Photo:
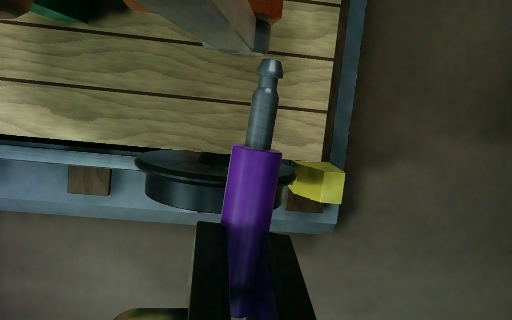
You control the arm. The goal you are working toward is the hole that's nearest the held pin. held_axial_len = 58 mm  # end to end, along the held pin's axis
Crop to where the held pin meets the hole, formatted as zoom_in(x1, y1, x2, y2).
zoom_in(210, 0, 380, 170)
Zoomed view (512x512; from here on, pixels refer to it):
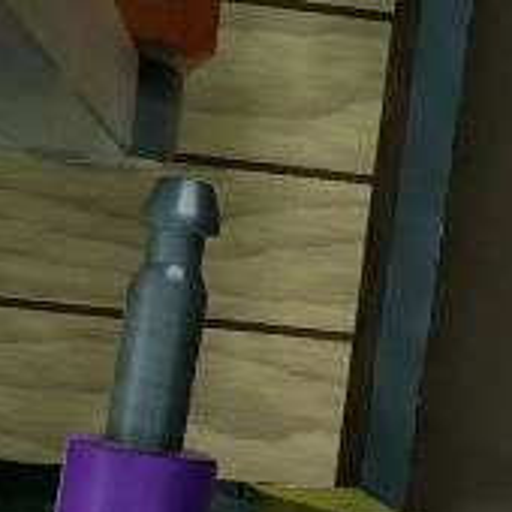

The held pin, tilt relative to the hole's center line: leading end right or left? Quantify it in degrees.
right, 3 deg

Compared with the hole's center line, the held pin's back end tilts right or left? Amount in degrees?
left, 3 deg

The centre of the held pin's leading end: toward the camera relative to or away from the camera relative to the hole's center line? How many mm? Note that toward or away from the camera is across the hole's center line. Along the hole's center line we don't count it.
Can't tell exactly from this view: somewhere between 5.0 mm toward and 9.0 mm away. I'd look again from closer, or from another side.

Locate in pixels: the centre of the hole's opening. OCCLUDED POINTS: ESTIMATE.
(75, 154)

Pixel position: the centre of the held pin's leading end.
(186, 180)

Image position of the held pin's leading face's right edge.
(221, 186)

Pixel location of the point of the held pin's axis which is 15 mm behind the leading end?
(152, 383)

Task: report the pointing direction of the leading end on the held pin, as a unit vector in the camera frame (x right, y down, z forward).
[0.16, -0.98, -0.11]

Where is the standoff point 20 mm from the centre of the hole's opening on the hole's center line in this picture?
(50, 419)

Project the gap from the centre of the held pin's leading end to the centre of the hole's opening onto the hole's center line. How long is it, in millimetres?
1.2 mm

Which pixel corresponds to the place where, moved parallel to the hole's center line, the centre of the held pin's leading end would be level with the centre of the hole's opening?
(188, 164)
